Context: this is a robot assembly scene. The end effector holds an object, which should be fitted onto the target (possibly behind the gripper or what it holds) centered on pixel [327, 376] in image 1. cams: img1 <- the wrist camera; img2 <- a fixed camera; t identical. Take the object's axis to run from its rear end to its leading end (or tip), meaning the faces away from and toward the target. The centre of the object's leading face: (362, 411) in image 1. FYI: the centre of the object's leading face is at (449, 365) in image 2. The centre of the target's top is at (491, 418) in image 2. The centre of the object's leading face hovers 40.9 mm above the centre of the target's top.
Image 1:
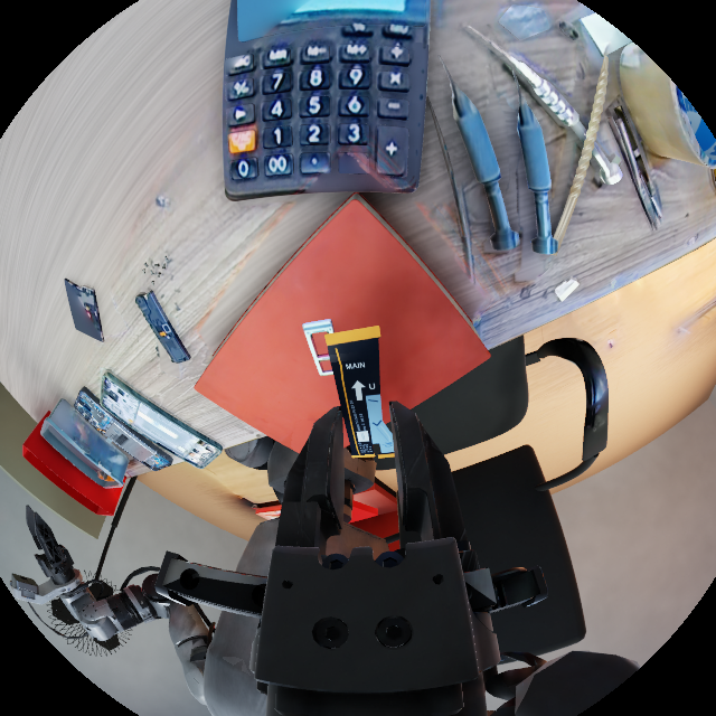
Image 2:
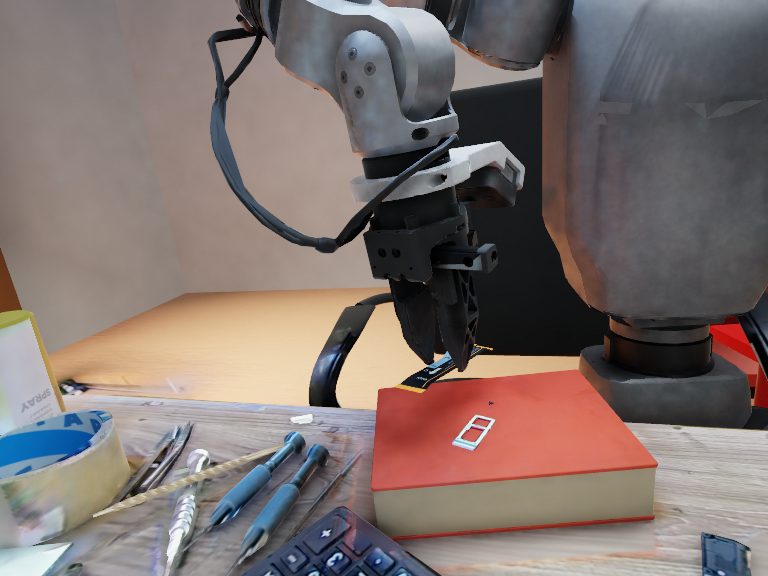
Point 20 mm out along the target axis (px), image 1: (324, 401)
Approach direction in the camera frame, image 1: [0.01, -0.62, 0.79]
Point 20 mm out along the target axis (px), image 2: (490, 392)
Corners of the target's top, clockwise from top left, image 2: (376, 387), (578, 368), (663, 464), (369, 489)
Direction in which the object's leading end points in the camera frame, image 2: [0.06, 0.98, 0.20]
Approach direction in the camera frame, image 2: [0.11, 0.96, 0.27]
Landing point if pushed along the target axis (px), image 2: (453, 419)
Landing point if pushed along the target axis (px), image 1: (362, 355)
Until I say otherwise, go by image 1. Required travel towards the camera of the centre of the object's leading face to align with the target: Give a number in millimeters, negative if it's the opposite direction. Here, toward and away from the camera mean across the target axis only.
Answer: -17
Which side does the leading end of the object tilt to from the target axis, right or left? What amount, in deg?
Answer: Left, 1 deg
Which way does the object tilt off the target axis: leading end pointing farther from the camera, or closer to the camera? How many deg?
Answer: Closer, 5 deg
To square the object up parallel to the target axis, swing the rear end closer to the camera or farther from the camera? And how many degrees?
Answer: Closer, 5 deg
